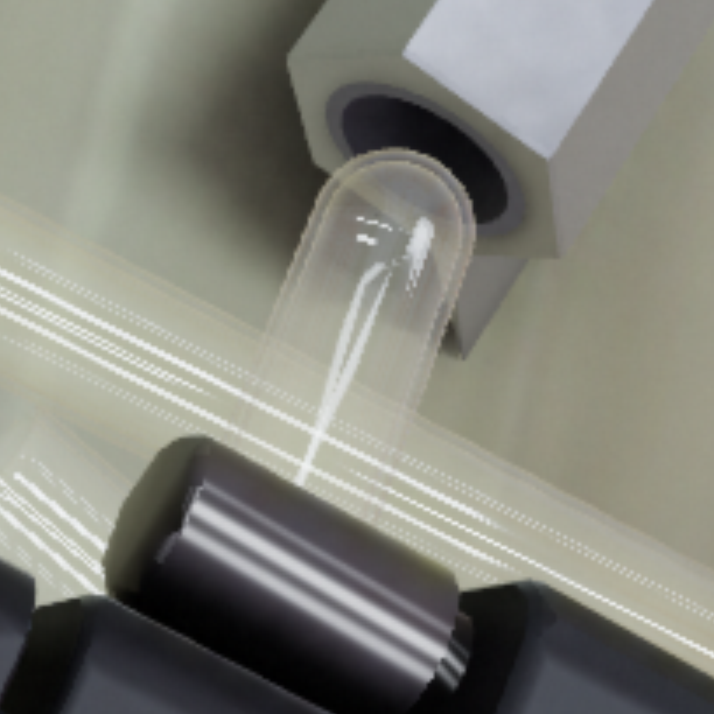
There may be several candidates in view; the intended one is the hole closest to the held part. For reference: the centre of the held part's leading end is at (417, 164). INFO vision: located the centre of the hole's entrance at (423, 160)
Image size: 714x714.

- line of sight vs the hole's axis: 62°
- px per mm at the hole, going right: 11.8
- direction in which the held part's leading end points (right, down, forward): [0.35, -0.86, 0.38]
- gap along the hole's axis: 1.1 mm
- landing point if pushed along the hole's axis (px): (423, 154)
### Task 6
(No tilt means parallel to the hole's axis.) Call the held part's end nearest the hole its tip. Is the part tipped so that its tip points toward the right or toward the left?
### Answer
Its tip points toward the left.
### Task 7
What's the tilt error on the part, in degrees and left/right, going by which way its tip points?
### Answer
12° left
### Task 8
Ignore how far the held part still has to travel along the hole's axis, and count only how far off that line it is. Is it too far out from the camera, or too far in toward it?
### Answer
Too far in toward the camera, 1.0 mm.
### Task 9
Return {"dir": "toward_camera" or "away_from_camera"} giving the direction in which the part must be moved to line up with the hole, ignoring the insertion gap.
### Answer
{"dir": "away_from_camera"}
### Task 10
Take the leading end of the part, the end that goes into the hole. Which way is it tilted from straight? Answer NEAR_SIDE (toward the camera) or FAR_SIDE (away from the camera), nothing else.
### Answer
FAR_SIDE
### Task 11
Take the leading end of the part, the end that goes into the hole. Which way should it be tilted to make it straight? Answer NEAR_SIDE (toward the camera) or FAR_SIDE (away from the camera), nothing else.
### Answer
NEAR_SIDE
